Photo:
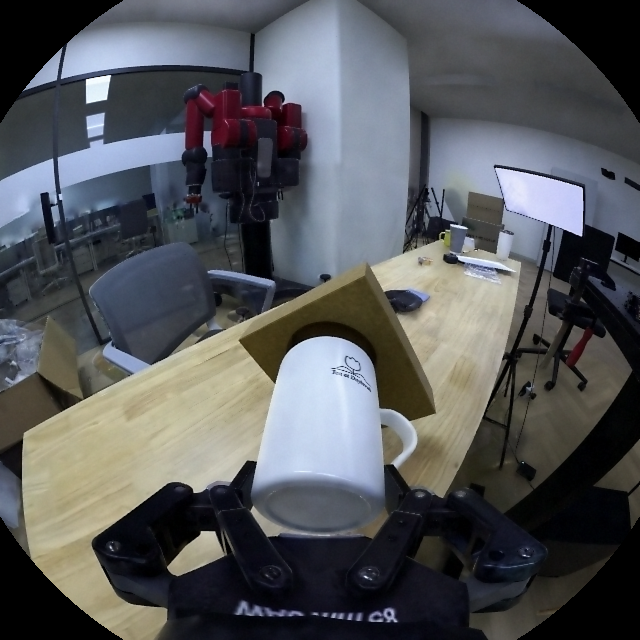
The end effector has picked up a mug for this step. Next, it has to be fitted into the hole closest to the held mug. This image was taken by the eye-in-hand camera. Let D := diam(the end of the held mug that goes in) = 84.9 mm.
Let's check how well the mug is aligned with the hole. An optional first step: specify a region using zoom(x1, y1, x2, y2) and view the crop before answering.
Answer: zoom(200, 240, 540, 580)
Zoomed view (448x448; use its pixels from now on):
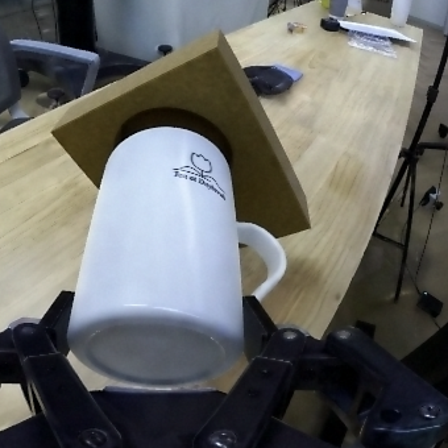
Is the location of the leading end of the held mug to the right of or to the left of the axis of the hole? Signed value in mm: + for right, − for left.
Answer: 1.2
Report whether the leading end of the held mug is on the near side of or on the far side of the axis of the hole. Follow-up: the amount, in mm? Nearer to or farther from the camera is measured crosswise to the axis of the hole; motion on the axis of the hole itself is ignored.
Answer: far side, 0.6 mm
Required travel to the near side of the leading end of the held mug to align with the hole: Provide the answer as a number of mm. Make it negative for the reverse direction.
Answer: 0.6
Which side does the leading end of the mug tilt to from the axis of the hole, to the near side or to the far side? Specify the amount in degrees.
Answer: far side, 12°
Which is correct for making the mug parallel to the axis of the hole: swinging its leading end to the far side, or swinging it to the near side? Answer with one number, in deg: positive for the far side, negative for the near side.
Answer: -12
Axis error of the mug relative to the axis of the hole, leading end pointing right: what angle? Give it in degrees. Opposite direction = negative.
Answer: -6
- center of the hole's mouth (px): (172, 159)
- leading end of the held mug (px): (167, 183)
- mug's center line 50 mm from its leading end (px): (163, 232)
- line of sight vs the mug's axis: 33°
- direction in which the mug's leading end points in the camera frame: [0.06, -0.34, 0.94]
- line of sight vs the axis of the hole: 40°
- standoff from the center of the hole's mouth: 24.8 mm
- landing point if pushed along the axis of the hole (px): (173, 160)
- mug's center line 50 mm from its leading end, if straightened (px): (150, 242)
